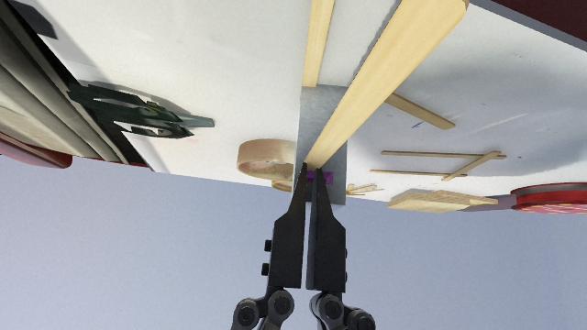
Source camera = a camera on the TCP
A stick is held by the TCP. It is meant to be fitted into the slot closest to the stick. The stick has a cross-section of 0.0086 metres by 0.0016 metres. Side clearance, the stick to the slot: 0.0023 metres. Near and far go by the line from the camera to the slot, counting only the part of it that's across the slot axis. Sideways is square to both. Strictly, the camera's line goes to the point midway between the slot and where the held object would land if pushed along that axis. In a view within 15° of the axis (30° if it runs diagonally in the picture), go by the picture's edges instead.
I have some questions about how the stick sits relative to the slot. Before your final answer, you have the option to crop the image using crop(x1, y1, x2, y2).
crop(250, 120, 350, 220)
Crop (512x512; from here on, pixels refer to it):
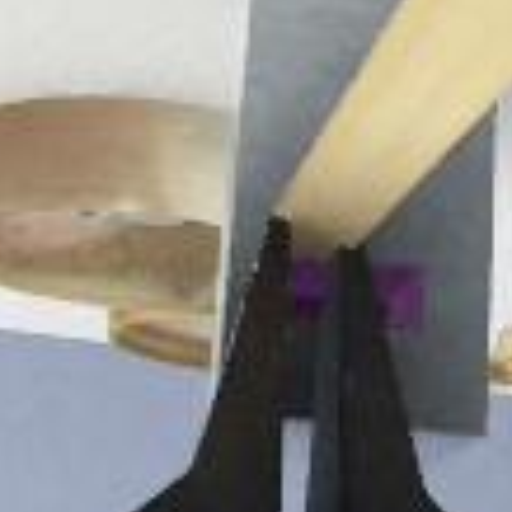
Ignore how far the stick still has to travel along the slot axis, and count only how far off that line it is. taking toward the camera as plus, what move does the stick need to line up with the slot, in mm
+1 mm
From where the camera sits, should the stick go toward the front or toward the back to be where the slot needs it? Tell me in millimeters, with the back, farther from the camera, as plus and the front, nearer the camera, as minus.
-1 mm
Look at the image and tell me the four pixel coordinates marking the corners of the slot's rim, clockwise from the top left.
x=292, y=258, x=413, y=268, x=411, y=325, x=288, y=314
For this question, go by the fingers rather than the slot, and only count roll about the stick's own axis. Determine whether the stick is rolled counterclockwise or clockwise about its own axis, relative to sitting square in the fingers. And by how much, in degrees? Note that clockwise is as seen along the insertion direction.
Clockwise, 21°
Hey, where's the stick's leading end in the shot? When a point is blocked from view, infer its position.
x=301, y=243
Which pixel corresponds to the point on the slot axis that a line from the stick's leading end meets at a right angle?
x=358, y=280
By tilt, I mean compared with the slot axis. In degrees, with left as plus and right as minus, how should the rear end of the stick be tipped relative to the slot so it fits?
+4°
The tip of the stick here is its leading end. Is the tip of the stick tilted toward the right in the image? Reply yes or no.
no
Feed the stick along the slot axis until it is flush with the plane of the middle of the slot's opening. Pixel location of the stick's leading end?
x=297, y=255
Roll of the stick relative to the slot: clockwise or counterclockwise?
Clockwise
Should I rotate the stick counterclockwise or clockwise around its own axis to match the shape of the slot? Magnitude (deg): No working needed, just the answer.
Counterclockwise, 22°
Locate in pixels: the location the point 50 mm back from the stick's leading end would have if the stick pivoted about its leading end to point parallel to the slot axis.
x=371, y=61
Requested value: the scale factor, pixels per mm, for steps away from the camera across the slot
8.9
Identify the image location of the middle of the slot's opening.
x=351, y=291
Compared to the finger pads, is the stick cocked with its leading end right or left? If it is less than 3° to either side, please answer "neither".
neither
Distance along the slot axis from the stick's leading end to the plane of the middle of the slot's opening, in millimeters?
Can't tell exactly when looking along the axis: probably 0 to 11 mm. A side view would settle it.
